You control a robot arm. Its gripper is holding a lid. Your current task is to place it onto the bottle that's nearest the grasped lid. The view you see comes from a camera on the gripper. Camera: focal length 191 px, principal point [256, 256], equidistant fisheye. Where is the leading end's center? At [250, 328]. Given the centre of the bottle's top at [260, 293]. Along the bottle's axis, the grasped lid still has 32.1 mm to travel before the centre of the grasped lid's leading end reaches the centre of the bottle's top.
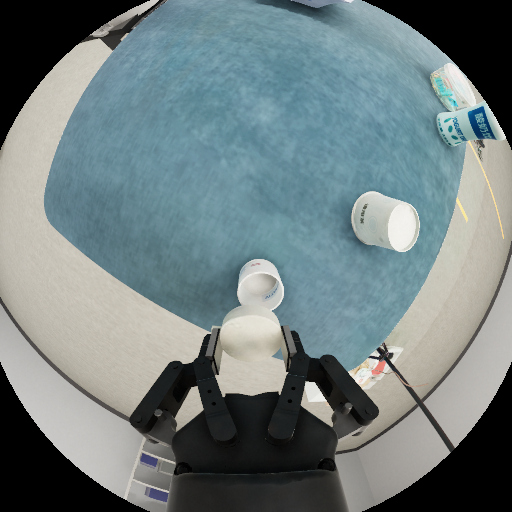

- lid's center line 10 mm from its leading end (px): [251, 335]
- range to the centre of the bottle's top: 19.8 cm
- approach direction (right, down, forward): [-0.03, -0.26, 0.96]
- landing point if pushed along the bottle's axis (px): [250, 310]
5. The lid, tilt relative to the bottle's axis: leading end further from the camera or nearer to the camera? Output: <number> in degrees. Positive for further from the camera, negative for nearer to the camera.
-1
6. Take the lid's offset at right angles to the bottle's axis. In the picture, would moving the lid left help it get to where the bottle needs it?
No
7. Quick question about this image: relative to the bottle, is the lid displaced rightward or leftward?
It's displaced leftward.
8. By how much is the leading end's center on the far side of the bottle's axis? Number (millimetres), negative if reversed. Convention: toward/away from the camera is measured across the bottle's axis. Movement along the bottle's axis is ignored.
19.9
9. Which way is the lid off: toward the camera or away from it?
Away from the camera, 19.9 mm.
